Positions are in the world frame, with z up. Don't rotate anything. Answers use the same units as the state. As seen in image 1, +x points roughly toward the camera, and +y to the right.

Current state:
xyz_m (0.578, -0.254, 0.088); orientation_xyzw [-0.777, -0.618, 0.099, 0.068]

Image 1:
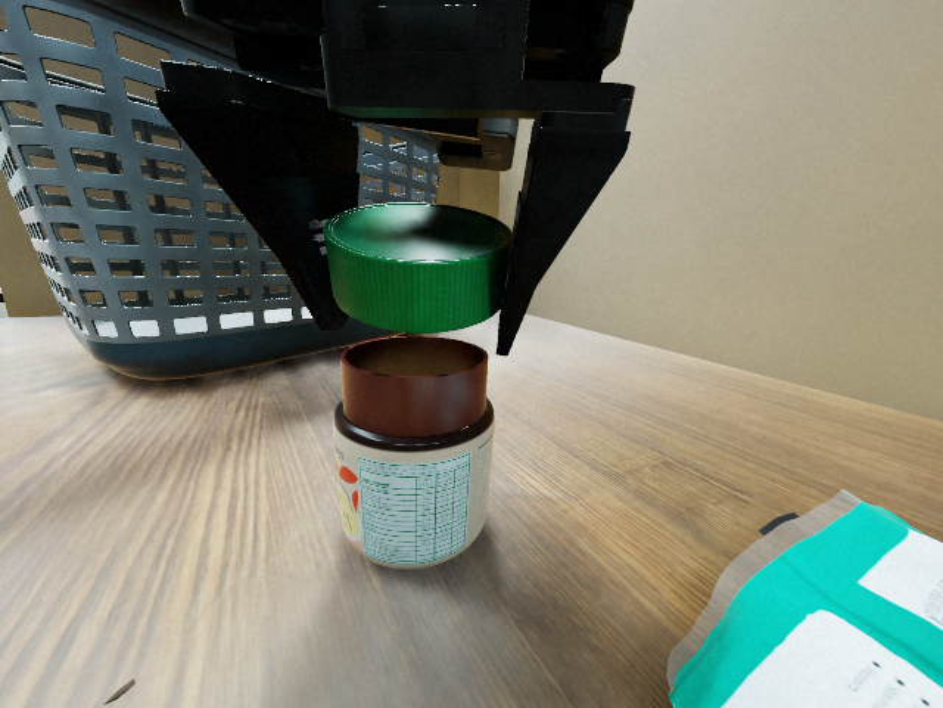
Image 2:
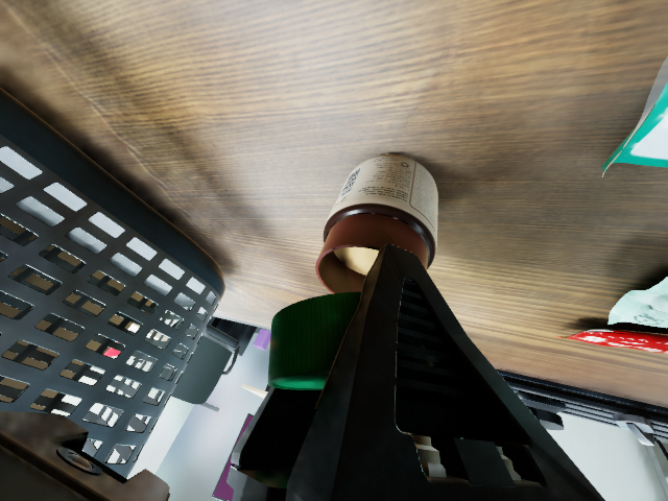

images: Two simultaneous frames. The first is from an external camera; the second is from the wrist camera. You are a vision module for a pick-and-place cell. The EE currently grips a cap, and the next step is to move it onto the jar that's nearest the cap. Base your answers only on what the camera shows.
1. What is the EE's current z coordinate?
0.088 m
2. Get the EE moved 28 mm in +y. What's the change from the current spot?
(0.000, 0.028, 0.000)
